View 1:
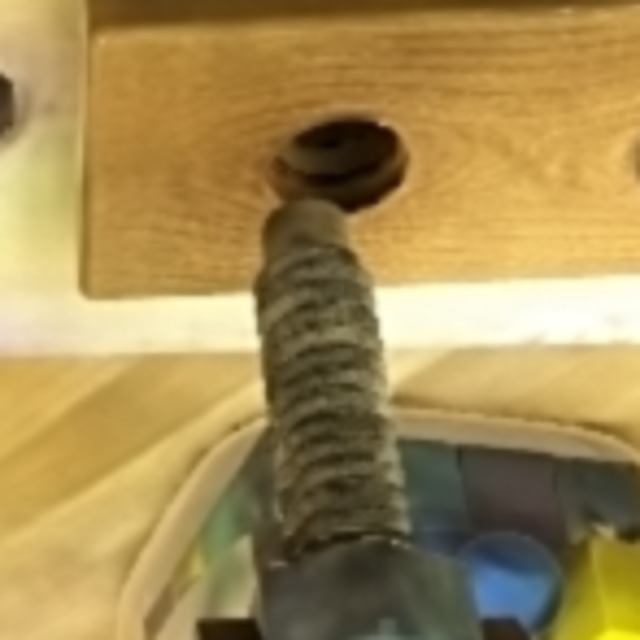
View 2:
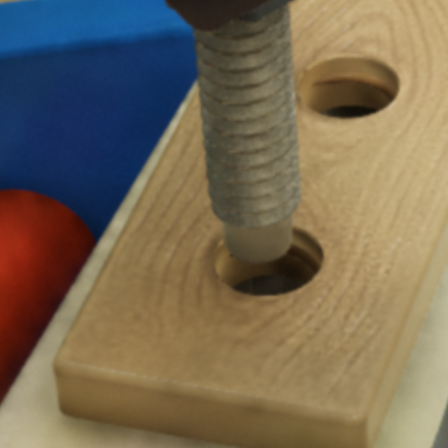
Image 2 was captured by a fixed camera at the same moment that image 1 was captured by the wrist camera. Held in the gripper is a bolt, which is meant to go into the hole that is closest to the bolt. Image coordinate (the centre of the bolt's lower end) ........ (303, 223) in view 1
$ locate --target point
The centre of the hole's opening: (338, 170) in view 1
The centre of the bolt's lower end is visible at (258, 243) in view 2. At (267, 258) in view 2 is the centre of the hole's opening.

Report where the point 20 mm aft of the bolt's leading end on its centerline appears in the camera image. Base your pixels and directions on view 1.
(326, 391)
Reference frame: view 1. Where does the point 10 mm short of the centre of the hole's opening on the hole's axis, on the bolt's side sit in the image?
(351, 249)
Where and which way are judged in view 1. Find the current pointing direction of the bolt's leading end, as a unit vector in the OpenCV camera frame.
[-0.01, -0.87, 0.49]
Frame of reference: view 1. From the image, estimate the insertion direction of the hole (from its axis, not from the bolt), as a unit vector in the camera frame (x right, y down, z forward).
[-0.03, -0.87, 0.49]
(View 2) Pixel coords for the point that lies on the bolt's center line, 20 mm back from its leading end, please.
(249, 119)
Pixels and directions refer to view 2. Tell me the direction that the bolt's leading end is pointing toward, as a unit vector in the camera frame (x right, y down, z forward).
[0.00, 0.71, 0.70]
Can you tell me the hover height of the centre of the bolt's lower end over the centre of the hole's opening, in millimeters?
6.1
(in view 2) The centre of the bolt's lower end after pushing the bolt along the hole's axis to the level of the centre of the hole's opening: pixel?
(261, 280)
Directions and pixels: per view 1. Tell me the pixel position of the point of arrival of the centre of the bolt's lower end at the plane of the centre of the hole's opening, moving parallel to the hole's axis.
(296, 175)
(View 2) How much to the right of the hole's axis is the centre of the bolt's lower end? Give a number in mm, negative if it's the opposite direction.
-1.0
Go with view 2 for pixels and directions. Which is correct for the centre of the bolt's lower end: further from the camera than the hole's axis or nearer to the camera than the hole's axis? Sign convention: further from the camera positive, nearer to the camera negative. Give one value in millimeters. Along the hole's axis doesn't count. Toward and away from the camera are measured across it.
-4.0
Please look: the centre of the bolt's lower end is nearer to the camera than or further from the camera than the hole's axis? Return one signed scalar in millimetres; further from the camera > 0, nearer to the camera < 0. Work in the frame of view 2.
-4.0
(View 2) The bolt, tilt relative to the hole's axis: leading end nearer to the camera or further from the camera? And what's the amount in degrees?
1° further
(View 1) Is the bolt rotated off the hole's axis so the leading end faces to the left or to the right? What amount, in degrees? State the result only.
1° right
